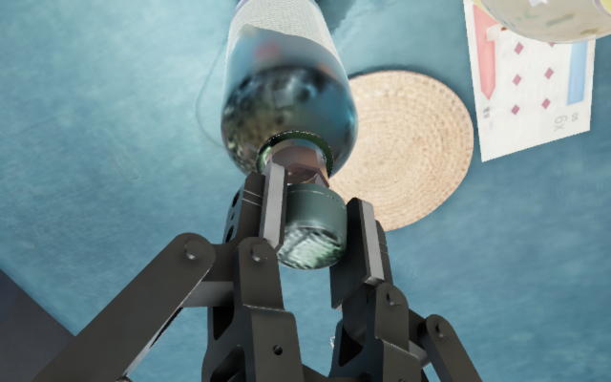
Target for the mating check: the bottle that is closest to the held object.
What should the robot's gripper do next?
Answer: Swing the held object's rear end 10° right and 12° closer to the camera, pivoting on its leading end. Move the held object 2 mm left and 4 mm closer to the camera. Then push it straight on.
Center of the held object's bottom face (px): (307, 208)
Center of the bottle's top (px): (298, 189)
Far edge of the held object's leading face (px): (311, 232)
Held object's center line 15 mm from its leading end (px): (304, 241)
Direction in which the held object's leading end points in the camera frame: [0.06, -0.75, 0.66]
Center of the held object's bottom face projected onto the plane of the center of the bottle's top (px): (305, 196)
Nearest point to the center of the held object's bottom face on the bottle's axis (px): (299, 201)
